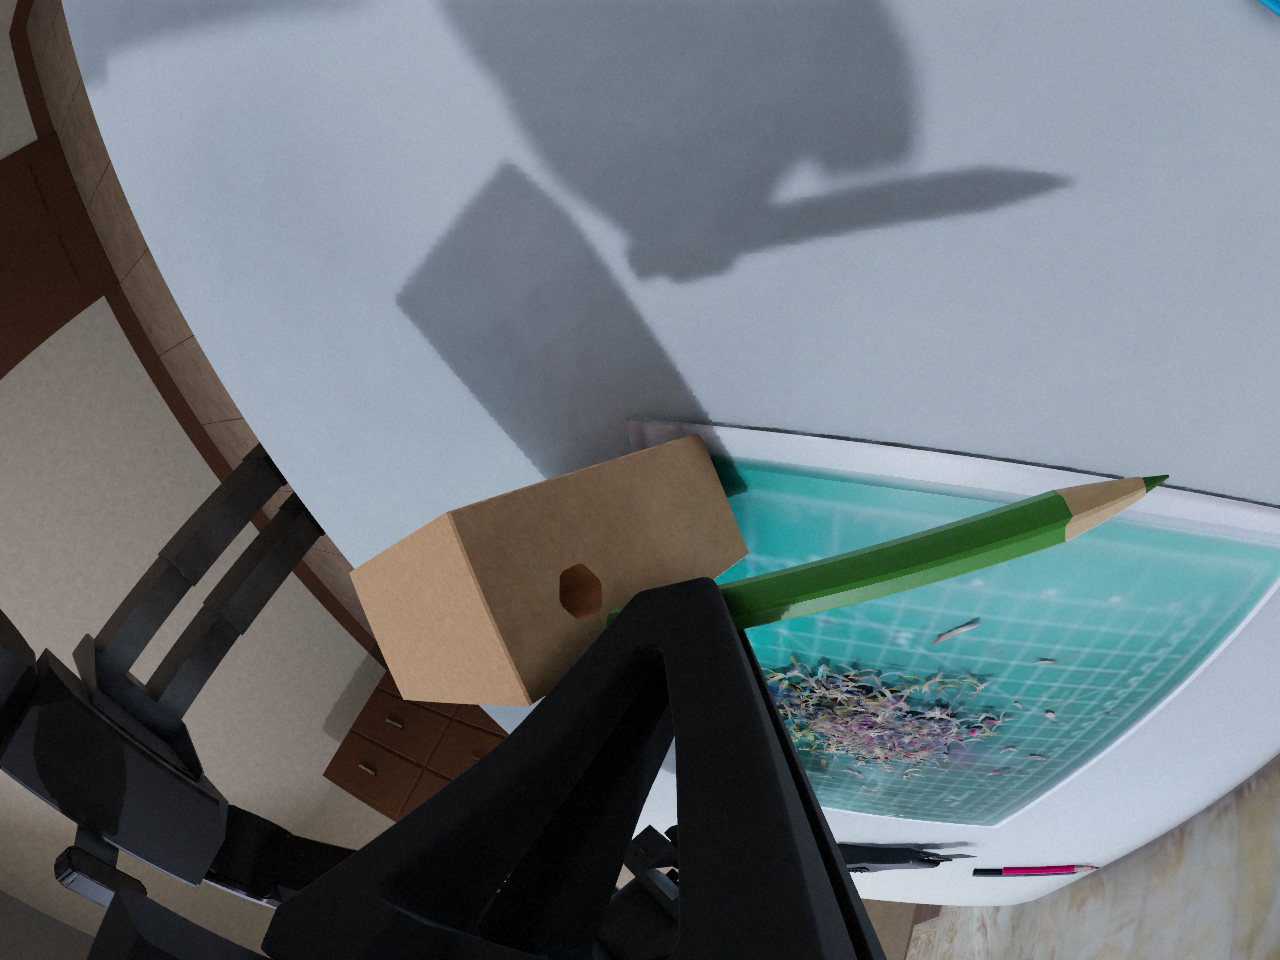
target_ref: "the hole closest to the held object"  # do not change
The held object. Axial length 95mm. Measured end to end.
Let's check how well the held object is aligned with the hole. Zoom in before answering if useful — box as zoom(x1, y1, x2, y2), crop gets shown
zoom(510, 520, 790, 800)
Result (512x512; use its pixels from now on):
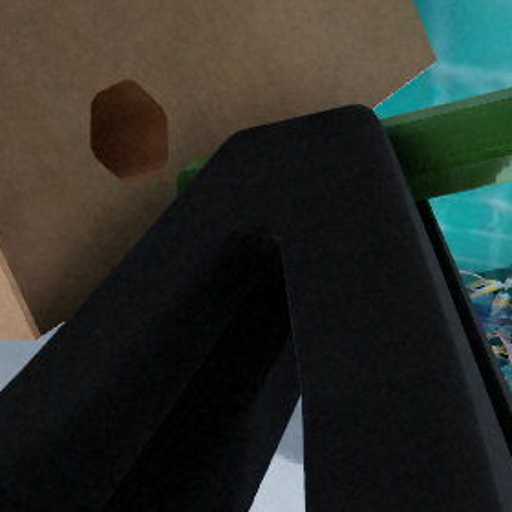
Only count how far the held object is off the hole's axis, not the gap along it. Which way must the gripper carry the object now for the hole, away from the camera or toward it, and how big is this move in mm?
Toward the camera, 1.6 mm.
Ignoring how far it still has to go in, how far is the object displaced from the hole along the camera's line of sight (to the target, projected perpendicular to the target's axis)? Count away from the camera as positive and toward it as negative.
+1.6 mm
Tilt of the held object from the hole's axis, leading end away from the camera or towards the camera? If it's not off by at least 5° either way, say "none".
towards
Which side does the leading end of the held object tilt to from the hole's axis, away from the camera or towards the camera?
towards
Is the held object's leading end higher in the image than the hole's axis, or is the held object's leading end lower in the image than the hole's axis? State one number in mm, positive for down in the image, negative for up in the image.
+8.0
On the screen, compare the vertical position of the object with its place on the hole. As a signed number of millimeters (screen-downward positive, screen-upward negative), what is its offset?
+8.0 mm
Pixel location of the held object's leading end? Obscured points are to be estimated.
(194, 200)
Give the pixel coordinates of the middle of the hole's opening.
(130, 132)
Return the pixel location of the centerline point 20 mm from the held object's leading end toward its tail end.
(383, 163)
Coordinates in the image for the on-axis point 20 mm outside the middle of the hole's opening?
(273, 94)
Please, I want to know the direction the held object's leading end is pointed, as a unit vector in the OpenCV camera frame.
[-0.85, 0.28, 0.44]
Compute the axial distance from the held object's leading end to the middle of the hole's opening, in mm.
5.5
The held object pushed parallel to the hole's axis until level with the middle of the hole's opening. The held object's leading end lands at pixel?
(158, 206)
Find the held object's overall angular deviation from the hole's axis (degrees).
15
